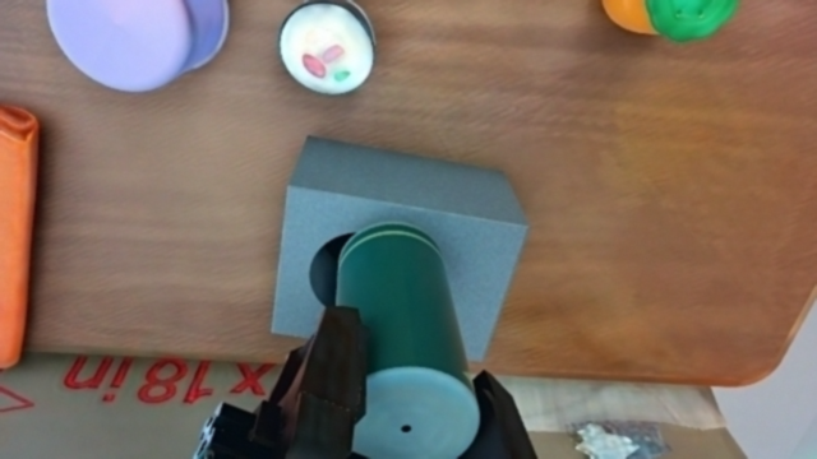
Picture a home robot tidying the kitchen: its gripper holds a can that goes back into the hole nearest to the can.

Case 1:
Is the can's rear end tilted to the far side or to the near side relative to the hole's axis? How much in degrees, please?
Far side, 1°
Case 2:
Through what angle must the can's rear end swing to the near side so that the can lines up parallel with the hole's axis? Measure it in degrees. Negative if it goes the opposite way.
1
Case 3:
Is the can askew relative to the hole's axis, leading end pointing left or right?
Left
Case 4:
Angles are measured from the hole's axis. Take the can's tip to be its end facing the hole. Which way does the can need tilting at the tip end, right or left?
Right
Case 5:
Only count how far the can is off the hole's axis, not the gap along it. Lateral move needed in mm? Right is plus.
-11.2 mm
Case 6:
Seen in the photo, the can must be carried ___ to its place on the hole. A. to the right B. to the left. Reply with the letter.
B
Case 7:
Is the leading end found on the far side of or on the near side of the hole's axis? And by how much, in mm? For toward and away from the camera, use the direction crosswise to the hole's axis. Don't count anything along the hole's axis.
Near side, 7.2 mm
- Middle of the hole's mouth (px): x=361, y=277
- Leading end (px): x=391, y=266
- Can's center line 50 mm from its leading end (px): x=398, y=356
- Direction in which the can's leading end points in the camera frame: [-0.07, -0.49, 0.87]
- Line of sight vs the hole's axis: 33°
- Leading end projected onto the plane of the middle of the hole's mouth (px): x=391, y=263
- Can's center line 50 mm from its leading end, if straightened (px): x=391, y=353
